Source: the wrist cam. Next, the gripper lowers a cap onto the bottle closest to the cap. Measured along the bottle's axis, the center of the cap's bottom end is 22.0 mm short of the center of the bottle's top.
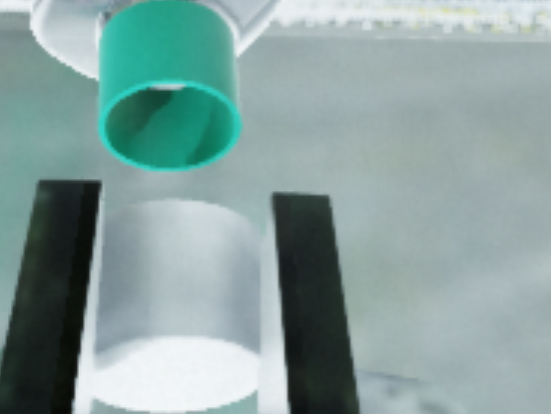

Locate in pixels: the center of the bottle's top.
[170, 128]
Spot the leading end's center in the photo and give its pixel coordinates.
[172, 247]
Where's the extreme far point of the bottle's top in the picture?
[171, 172]
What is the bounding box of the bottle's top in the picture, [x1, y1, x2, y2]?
[98, 80, 241, 171]
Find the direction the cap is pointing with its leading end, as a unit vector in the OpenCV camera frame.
[-0.06, -0.86, 0.51]
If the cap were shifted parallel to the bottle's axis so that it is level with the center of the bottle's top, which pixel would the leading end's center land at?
[167, 115]
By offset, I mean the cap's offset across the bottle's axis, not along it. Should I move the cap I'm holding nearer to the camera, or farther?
I should move it farther.
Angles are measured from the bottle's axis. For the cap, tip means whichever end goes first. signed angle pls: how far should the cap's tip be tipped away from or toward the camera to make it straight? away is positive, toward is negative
+4°
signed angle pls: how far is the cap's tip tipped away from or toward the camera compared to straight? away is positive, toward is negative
-4°
